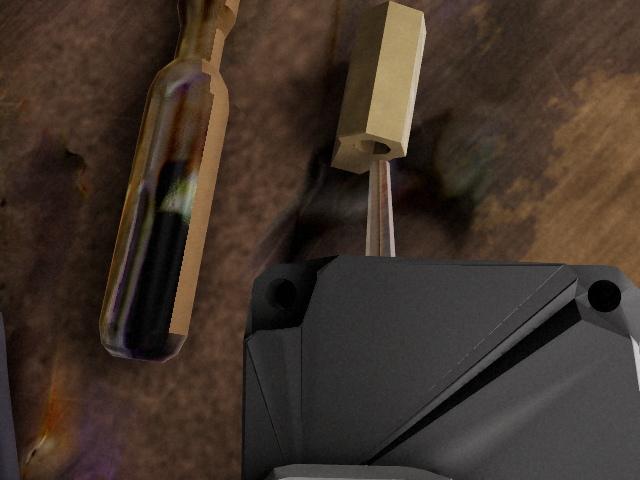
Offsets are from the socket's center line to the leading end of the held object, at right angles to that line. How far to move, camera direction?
3 mm toward the camera.

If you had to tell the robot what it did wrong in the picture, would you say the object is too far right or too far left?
I'd say it's too far right.

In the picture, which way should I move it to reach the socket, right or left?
left

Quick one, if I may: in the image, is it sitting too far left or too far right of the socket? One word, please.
right

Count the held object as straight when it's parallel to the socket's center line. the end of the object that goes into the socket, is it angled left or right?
left

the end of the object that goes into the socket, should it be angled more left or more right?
right
